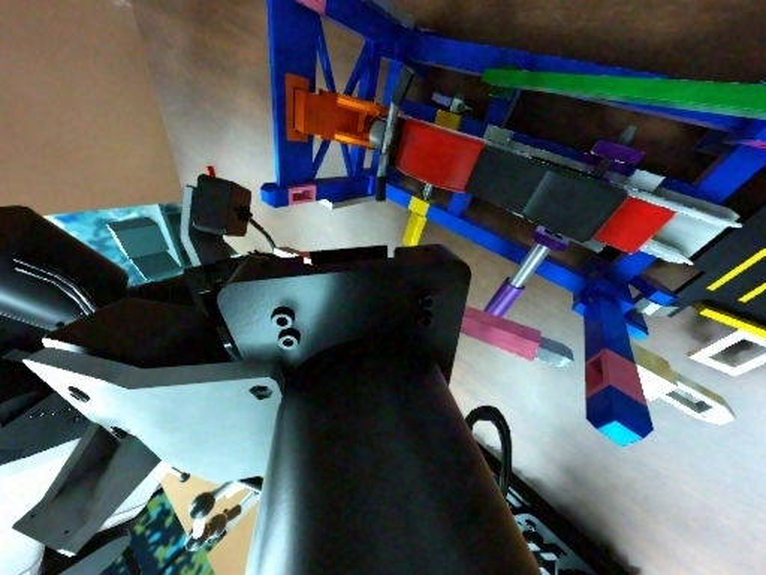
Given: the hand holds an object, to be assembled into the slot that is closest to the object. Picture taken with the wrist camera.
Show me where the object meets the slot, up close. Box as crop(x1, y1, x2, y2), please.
crop(460, 250, 660, 450)
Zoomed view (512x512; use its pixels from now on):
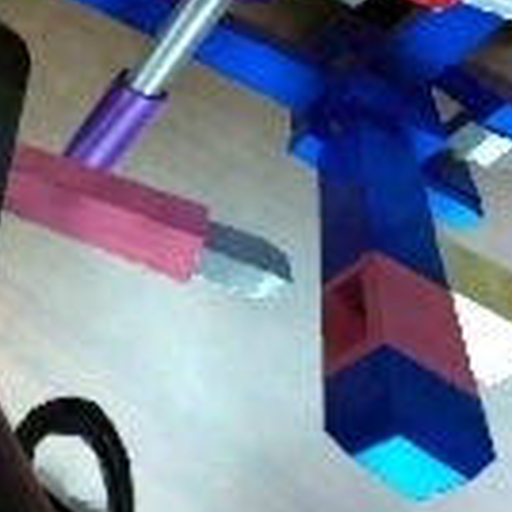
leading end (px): (287, 278)
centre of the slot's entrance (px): (349, 313)
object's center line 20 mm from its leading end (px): (158, 229)
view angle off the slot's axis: 68°
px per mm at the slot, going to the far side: 3.2
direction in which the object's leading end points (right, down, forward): [0.82, 0.30, -0.49]

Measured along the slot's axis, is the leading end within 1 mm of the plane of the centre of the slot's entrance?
no
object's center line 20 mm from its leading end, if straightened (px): (171, 207)
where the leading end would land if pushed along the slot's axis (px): (340, 310)

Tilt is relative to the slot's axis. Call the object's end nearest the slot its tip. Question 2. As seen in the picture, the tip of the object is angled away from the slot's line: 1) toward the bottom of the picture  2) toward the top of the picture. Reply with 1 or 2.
2

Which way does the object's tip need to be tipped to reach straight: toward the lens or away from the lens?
Away from the lens, by 6°.

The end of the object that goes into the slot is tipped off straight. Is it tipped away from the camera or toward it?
toward

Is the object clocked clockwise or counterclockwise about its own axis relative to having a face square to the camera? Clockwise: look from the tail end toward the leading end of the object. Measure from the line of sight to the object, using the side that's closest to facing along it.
clockwise
